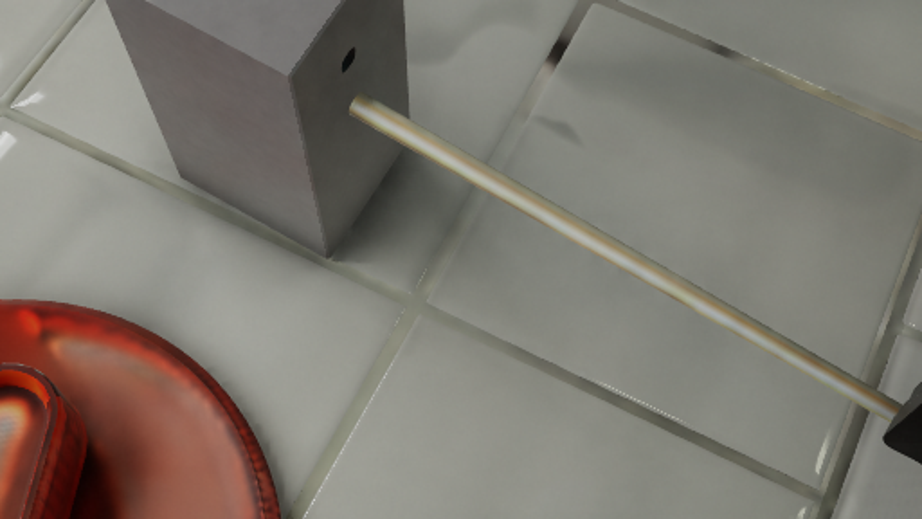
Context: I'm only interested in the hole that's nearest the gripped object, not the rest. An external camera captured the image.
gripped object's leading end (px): [355, 102]
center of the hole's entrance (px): [348, 59]
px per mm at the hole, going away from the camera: 1.6
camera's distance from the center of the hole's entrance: 27.1 cm
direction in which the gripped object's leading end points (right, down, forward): [-0.86, -0.50, 0.11]
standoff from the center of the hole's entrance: 7.7 mm
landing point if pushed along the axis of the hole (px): [320, 84]
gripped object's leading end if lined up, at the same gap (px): [382, 77]
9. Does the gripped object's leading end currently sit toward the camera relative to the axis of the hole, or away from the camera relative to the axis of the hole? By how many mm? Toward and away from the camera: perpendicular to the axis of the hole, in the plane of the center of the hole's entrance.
toward, 8.6 mm
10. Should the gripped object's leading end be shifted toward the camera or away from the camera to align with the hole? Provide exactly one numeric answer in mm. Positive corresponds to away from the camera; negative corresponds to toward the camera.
8.6
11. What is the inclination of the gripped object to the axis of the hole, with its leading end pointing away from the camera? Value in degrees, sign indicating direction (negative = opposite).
-4
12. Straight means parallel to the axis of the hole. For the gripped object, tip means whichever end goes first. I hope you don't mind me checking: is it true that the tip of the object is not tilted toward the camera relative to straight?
No
